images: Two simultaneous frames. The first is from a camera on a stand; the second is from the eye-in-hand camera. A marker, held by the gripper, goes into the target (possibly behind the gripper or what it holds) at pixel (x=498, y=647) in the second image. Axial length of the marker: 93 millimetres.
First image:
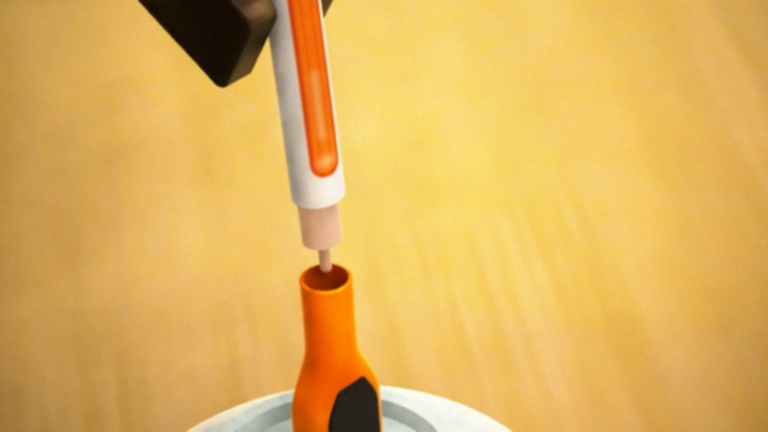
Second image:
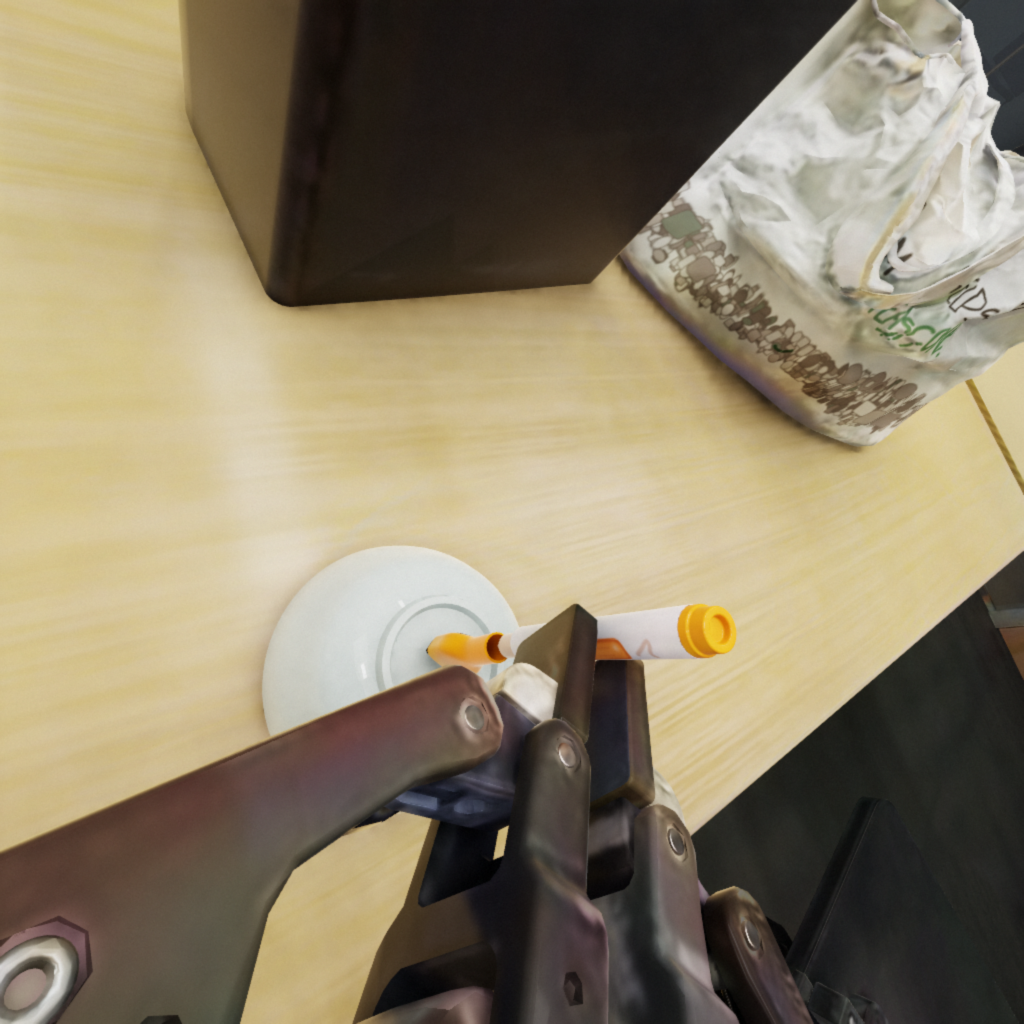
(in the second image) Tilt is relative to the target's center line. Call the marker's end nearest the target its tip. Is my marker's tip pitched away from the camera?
Yes.

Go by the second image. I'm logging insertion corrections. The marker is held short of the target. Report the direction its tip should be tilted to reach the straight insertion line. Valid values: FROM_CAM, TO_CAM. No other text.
TO_CAM

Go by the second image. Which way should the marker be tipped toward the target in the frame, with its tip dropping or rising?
dropping

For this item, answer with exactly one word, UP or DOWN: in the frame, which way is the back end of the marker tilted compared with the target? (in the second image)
DOWN

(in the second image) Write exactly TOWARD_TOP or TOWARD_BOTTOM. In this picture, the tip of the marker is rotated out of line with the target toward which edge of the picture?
TOWARD_TOP
